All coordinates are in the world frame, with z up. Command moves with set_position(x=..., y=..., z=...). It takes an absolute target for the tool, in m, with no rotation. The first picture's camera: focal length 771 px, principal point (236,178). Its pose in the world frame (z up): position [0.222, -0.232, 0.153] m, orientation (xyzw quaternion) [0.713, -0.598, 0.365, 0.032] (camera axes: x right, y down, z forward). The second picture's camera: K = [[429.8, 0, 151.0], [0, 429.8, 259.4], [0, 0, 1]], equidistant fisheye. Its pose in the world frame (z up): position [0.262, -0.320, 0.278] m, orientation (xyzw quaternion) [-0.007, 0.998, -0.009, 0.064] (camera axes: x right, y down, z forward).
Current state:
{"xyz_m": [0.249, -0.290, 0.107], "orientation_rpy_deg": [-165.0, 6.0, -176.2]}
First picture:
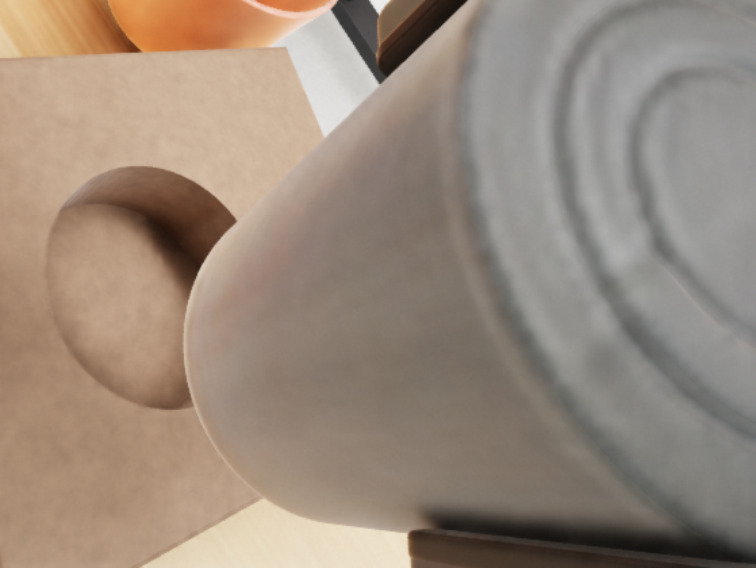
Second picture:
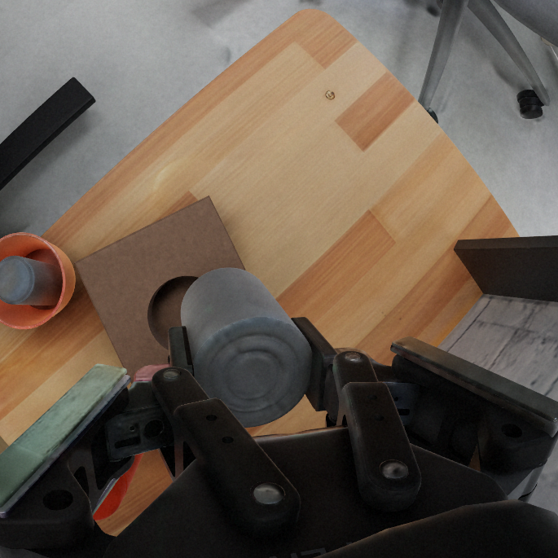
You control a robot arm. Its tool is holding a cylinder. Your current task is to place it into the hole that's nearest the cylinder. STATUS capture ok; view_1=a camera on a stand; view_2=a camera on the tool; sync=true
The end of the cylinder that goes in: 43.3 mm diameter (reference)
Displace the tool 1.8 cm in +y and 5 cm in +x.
set_position(x=0.299, y=-0.272, z=0.107)

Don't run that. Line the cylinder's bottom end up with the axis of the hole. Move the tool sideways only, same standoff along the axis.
set_position(x=0.269, y=-0.283, z=0.107)
